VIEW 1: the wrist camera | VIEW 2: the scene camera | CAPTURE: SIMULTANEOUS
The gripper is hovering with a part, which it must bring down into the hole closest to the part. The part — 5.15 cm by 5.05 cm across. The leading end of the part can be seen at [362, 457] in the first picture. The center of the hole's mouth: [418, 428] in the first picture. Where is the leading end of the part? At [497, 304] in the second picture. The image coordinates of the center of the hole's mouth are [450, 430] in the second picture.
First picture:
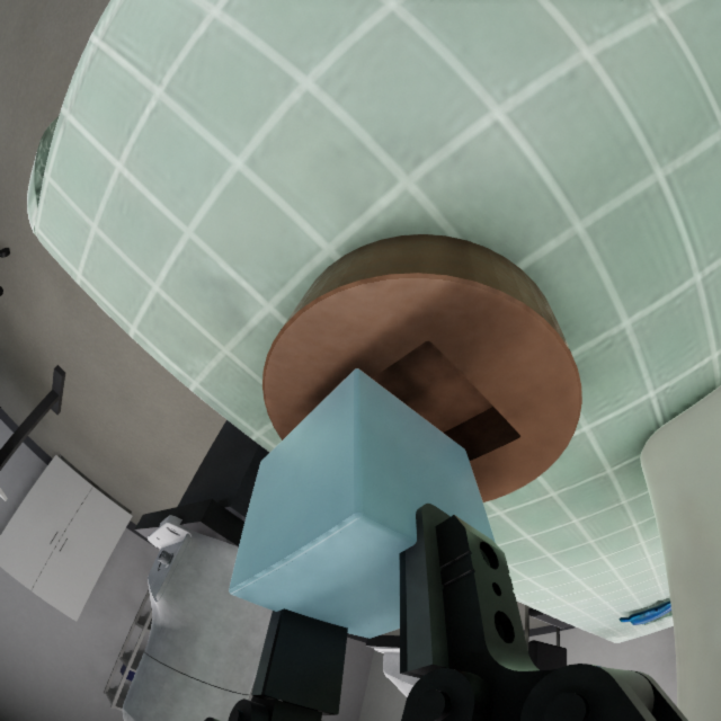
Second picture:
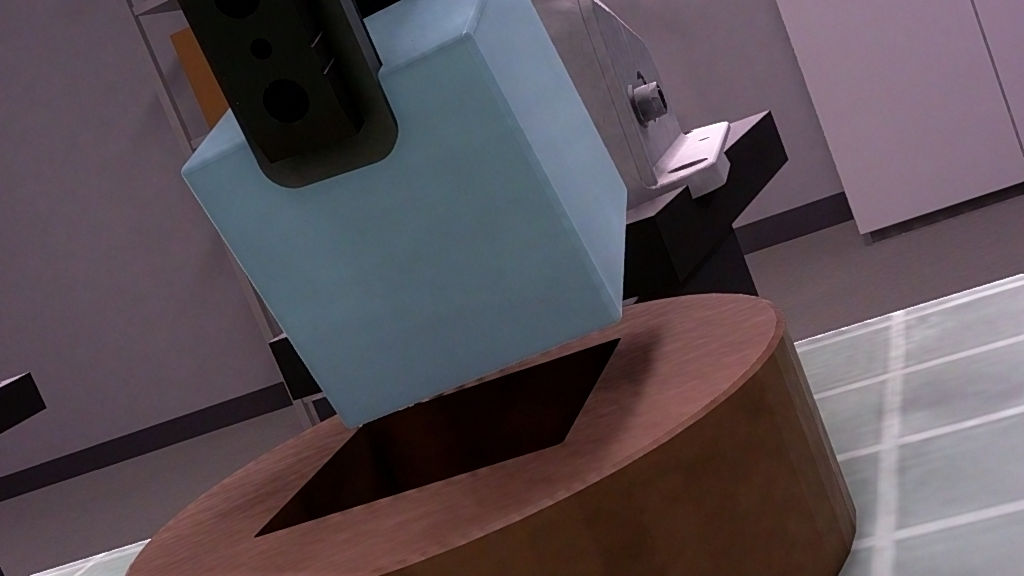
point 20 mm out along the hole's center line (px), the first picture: [412, 472]
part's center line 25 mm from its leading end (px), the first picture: [363, 516]
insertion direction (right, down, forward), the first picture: [0.19, -0.60, 0.77]
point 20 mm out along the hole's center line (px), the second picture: [406, 324]
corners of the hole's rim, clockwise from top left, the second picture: [366, 420], [622, 336], [562, 443], [251, 539]
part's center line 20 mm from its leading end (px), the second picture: [443, 210]
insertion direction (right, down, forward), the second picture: [0.37, 0.92, 0.15]
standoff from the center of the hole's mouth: 16 mm
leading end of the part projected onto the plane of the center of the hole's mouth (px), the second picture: [530, 386]
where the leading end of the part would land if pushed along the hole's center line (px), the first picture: [370, 423]
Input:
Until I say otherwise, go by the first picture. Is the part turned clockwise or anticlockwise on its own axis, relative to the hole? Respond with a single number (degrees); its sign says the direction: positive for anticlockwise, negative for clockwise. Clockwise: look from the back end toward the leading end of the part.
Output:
+2
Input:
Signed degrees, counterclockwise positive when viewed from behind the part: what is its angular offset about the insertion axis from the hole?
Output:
+2
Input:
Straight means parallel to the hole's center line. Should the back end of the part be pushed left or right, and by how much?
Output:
Left, 11°
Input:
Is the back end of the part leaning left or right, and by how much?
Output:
Right, 11°
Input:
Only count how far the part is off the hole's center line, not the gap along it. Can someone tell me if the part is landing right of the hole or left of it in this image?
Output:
It's landing left of it.
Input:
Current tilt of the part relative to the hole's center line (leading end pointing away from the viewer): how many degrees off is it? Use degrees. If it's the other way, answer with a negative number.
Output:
+10
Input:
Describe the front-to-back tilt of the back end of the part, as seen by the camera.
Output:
Leaning toward the camera
